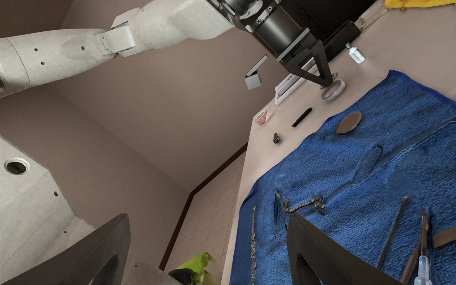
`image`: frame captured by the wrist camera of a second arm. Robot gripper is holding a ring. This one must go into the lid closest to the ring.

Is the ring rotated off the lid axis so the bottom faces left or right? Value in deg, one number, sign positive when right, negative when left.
+1.2
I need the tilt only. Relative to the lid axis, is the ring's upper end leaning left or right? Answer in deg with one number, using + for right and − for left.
-1.2
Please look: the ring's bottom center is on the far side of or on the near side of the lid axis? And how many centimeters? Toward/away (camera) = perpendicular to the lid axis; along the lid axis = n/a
Can't tell exactly from this view: somewhere between 0.90 cm to the near side and 1.20 cm to the far side. A closer look or another angle would help.
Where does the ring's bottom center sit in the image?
[329, 81]
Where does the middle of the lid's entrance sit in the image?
[330, 89]
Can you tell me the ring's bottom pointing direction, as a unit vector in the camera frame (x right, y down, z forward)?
[0.75, 0.64, 0.17]
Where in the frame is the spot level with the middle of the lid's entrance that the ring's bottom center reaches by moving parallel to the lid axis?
[333, 86]
